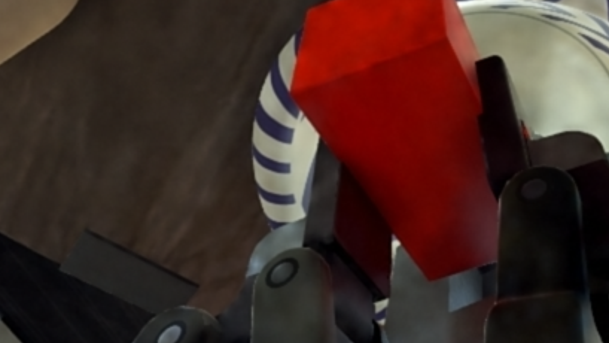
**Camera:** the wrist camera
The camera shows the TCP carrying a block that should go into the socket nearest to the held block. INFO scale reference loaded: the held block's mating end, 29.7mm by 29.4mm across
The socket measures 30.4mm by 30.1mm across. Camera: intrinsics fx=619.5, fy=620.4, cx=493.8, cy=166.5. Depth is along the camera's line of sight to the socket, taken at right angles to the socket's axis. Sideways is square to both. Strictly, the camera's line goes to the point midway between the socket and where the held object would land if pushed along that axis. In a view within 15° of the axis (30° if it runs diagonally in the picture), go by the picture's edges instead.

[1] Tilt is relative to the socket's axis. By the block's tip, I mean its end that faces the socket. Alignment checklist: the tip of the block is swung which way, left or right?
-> left
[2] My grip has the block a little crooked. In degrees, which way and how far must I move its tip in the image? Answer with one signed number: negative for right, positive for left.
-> -4°
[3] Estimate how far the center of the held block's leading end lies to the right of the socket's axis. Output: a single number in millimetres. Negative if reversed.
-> 0
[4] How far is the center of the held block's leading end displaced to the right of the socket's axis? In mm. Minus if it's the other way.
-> 0
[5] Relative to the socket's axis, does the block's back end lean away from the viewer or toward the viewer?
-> toward
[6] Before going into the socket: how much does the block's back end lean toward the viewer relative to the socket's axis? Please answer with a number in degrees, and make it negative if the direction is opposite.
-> 13
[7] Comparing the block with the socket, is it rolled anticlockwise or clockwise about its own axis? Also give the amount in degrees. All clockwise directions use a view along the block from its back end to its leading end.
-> 0°
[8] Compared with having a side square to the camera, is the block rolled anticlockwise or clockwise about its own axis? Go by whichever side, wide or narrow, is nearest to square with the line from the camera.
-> clockwise
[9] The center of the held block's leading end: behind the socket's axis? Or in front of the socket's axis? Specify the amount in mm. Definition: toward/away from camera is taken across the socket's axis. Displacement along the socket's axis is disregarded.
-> 2 mm behind
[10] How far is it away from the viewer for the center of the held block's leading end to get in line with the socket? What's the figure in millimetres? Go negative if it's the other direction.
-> -2
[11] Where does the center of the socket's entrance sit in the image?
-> (500, 248)
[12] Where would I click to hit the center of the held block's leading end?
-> (480, 219)
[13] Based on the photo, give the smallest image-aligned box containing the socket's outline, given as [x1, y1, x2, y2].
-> [447, 189, 562, 313]
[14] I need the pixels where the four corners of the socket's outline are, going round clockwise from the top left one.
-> (450, 233), (548, 189), (562, 266), (447, 313)
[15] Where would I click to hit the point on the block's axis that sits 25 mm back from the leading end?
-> (441, 151)
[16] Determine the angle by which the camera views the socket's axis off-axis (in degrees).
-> 54
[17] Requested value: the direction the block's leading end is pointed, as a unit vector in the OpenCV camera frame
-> [0.33, 0.67, 0.67]
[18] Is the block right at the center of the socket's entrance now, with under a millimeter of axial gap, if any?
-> no
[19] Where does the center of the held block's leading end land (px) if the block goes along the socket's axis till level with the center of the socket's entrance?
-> (498, 244)
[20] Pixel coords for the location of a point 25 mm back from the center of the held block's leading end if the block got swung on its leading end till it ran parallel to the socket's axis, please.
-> (428, 144)
